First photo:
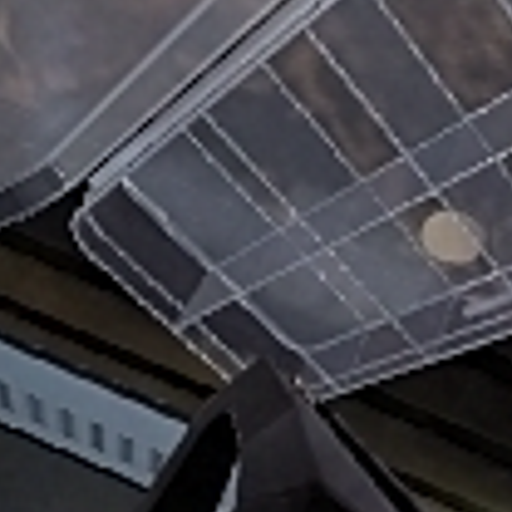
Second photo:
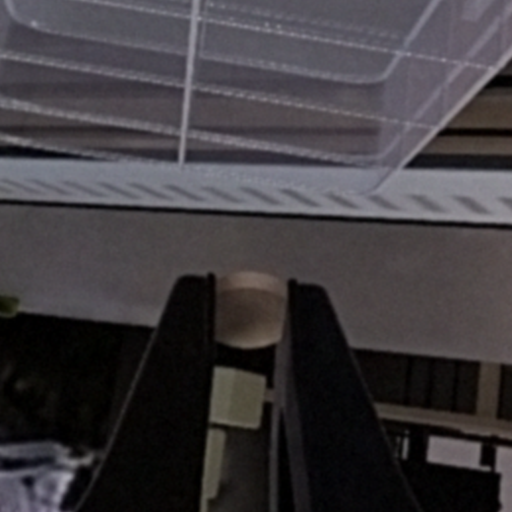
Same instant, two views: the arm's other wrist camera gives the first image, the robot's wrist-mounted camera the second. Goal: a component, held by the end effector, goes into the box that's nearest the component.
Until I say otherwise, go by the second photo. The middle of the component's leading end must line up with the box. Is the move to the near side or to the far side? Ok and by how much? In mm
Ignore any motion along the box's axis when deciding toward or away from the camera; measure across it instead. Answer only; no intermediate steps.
0 mm

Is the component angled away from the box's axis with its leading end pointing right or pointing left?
left

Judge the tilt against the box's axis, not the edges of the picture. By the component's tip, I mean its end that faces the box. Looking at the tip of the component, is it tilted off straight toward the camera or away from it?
Away

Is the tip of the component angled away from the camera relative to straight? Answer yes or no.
yes

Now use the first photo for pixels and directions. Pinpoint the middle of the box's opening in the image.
x=335, y=327

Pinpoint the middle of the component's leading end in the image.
x=277, y=399

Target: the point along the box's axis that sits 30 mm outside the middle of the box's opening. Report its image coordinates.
x=278, y=446

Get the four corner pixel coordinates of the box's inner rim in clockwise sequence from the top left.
x=244, y=294, x=326, y=250, x=428, y=360, x=342, y=390

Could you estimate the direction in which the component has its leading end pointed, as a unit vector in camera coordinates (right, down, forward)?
[-0.14, -0.58, 0.81]

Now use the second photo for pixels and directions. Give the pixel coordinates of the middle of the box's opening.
x=303, y=130

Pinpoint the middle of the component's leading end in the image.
x=247, y=294

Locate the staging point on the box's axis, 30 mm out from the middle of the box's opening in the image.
x=270, y=362

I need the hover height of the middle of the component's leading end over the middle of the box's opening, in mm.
22 mm

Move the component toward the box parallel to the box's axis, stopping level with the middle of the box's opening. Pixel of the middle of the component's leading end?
x=272, y=126

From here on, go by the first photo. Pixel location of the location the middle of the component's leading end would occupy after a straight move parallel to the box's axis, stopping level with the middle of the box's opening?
x=320, y=314
